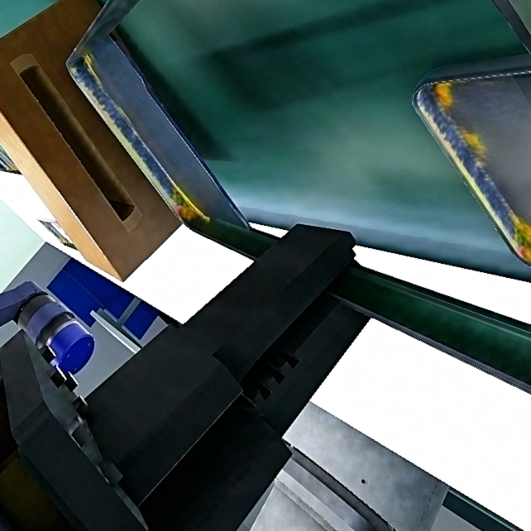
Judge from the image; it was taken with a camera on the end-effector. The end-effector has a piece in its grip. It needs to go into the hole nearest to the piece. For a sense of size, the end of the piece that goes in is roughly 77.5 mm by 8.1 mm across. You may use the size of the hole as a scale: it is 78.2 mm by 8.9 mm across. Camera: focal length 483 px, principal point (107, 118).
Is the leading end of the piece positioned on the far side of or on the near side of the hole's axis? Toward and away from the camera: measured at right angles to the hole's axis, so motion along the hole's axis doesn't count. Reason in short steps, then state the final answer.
Leading end at (132, 142), hole at (80, 144)
Gap along the axis ≈ 29.8 mm
Pushed straight in, it lands at (101, 142)
Its miss has a component of 20.5 px to the far side
Scale that way ≈ 2.15 px/mm
Offset = 20.5 / 2.15 = 9.5 mm
Answer: Far side

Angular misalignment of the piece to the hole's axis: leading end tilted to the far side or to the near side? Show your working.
Leading end at (132, 142)
50 mm back along its center line: (177, 141)
If it were straight, that would be at (214, 141)
The difference has a component of 34.2 px to the near side
At about 2.97 px/mm, that's 34.2 / 2.97 = 11.5 mm
Its tail end leans asin(11.5 / 50) = 13° that way, so its leading end points to the far side
Answer: Far side
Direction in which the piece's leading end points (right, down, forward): [-0.19, 0.05, 0.98]
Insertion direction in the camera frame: [-0.42, 0.05, 0.91]
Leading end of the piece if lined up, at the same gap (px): (109, 144)
